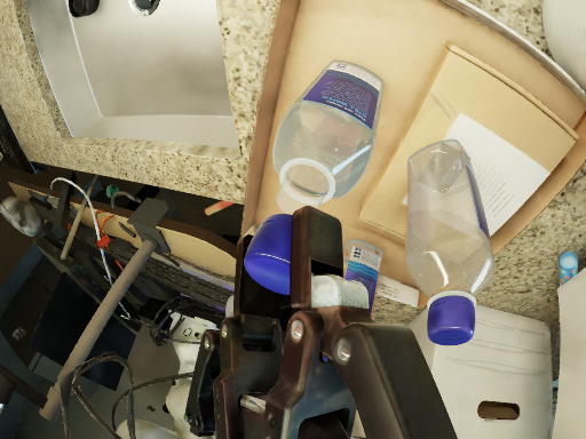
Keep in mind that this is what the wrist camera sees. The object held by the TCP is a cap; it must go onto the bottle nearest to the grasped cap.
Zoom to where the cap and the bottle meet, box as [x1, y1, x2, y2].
[240, 140, 400, 300]
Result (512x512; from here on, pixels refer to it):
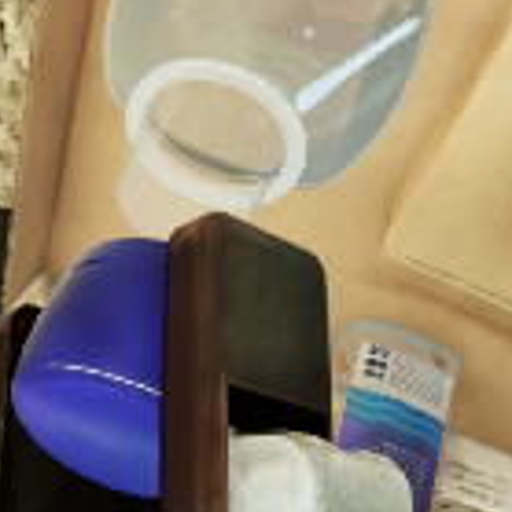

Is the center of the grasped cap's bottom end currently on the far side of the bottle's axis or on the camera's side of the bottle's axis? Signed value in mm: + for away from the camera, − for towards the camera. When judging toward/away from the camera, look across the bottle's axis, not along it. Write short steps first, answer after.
Leading end at (170, 312), bottle at (182, 206)
Gap along the axis ≈ 26.0 mm
Pushed straight on, it lands at (223, 191)
Its miss has a component of 30.7 px towards the camera
Scale that way ≈ 4.37 px/mm
Offset = 30.7 / 4.37 = 7.0 mm
=> -7.0

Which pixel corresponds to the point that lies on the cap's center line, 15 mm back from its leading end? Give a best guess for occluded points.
(132, 398)

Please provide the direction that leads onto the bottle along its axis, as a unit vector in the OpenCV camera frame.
[0.32, -0.69, 0.65]

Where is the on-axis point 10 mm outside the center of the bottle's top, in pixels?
(162, 249)

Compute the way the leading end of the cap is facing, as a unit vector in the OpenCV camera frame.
[0.32, -0.70, 0.64]
